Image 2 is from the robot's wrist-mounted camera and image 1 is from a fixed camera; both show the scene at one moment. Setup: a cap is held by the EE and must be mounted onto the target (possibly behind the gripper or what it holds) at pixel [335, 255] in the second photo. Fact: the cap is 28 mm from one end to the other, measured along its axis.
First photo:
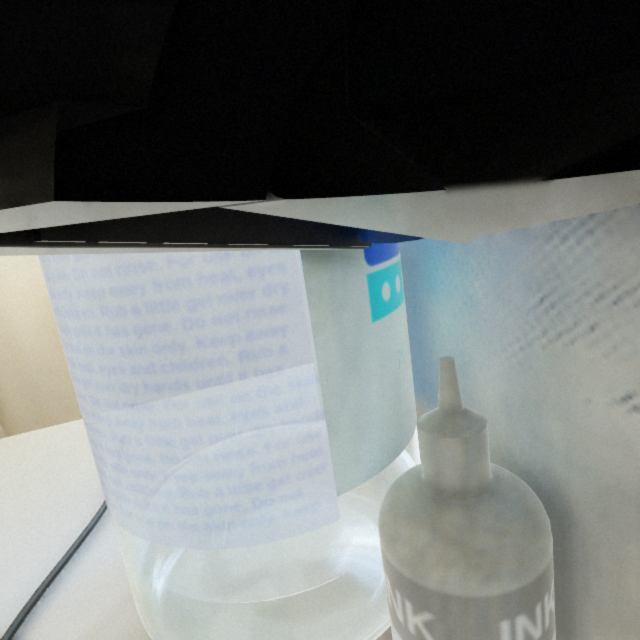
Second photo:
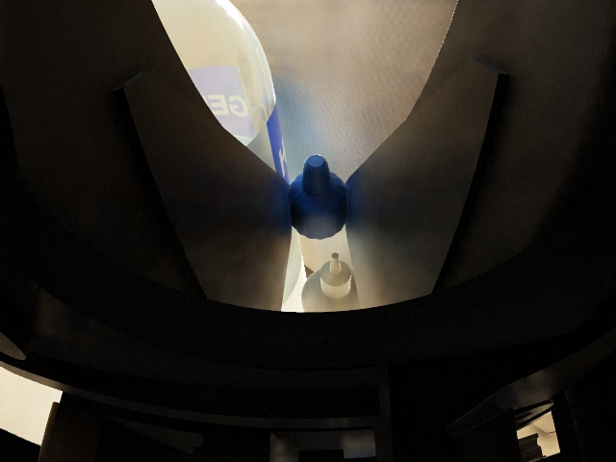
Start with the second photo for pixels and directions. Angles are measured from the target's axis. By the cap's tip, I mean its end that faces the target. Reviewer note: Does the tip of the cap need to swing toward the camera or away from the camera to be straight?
The tip needs to swing 10° toward the camera.
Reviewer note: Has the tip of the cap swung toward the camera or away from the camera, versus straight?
The tip has swung 10° away from the camera.
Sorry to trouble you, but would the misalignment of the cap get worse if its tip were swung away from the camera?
Yes
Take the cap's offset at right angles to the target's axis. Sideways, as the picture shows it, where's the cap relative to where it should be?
Too far left
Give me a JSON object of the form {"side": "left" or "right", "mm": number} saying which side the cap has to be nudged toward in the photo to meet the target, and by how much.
{"side": "right", "mm": 5.3}
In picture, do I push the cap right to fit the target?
Yes
